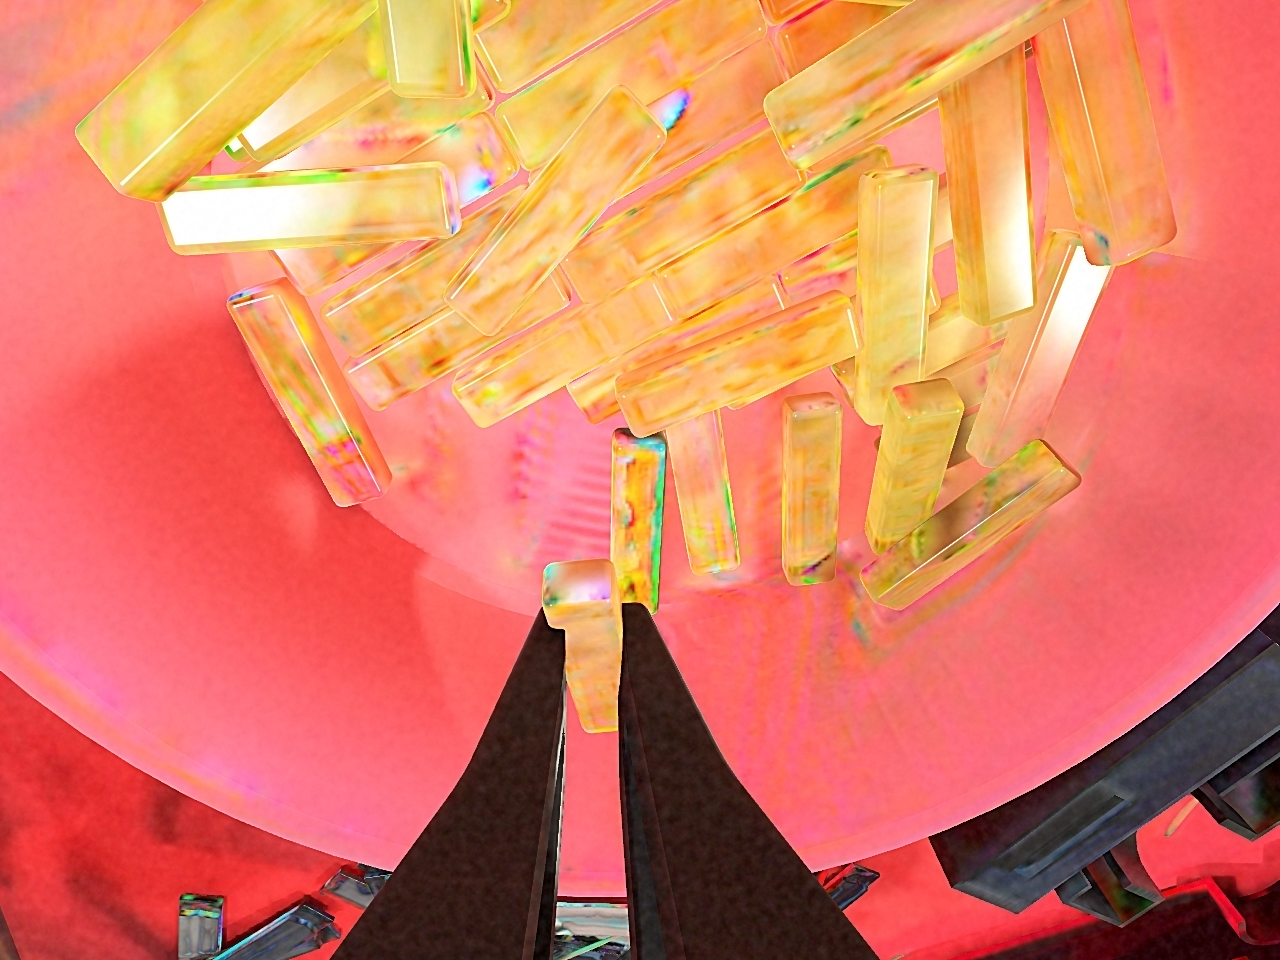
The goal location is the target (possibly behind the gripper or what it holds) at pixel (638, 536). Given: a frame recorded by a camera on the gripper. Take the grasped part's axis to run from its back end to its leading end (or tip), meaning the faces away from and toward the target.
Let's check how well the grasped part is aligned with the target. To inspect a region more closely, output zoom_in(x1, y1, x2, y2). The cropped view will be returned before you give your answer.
zoom_in(340, 230, 890, 780)
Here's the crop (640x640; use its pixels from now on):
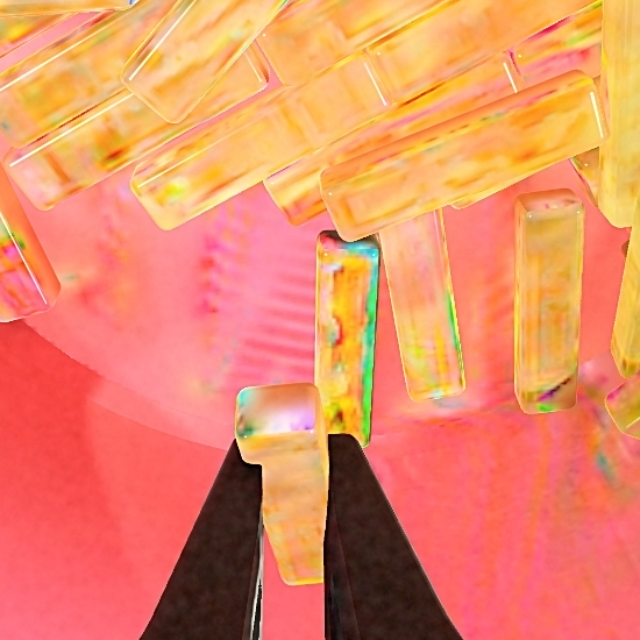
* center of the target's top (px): [346, 356]
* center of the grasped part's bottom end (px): [297, 468]
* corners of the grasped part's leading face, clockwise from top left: [234, 382], [317, 374], [346, 535], [282, 541]
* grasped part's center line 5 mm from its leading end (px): [298, 504]
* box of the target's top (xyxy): [315, 246, 381, 452]
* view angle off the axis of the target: 33°
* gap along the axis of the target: 25.1 mm
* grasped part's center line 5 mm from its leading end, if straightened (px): [298, 496]
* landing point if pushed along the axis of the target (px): [294, 358]
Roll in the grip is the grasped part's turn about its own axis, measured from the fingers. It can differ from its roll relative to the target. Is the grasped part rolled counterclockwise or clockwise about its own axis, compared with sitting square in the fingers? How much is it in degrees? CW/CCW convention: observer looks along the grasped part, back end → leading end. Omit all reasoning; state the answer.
9° counterclockwise
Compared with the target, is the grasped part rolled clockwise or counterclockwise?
counterclockwise
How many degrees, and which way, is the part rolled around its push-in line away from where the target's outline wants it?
8° counterclockwise.
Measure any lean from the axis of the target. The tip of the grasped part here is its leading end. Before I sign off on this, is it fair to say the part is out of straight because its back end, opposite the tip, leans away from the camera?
Yes
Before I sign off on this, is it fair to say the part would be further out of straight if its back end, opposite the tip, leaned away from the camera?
Yes
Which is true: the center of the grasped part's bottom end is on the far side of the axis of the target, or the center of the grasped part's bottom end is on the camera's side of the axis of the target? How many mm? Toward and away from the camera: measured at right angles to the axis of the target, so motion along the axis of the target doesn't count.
0.5 mm to the camera's side
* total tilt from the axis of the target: 18°
